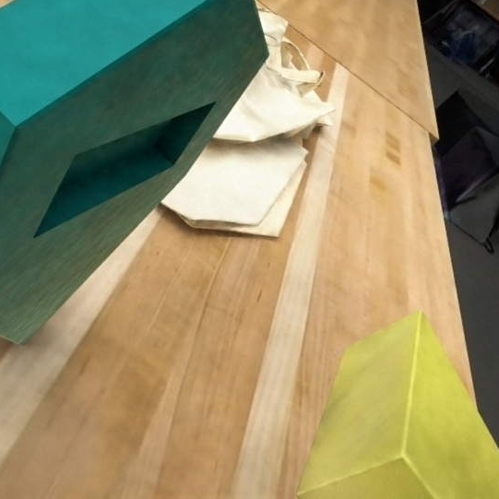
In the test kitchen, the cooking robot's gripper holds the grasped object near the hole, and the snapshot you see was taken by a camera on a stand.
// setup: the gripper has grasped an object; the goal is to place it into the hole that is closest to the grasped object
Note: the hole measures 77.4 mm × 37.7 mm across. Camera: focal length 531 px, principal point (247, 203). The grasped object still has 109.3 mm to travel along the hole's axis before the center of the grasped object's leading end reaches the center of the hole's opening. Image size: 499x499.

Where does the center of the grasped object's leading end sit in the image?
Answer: (366, 388)

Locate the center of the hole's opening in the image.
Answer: (135, 162)

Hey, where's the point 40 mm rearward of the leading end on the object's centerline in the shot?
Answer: (440, 481)

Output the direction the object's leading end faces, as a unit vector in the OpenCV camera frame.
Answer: [-0.62, -0.79, -0.03]

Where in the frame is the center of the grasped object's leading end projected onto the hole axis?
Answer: (367, 387)

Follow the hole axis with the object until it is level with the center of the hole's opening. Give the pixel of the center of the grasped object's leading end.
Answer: (134, 162)

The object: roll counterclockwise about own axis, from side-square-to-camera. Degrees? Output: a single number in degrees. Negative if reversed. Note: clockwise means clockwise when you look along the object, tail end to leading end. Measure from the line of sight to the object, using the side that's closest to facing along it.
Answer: 30

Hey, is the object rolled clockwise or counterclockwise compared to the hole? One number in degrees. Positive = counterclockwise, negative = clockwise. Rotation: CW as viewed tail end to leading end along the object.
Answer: -7

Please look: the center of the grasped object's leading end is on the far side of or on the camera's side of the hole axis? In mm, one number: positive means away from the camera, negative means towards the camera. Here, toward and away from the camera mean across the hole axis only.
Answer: 0.3

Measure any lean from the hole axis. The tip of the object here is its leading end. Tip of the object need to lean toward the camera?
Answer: No

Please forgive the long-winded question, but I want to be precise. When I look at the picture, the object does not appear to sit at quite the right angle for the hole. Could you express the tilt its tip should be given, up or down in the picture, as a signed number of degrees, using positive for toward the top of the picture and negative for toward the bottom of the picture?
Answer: -8°

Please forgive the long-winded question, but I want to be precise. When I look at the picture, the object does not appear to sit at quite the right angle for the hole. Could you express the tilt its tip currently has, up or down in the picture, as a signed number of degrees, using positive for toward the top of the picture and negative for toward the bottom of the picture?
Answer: +8°
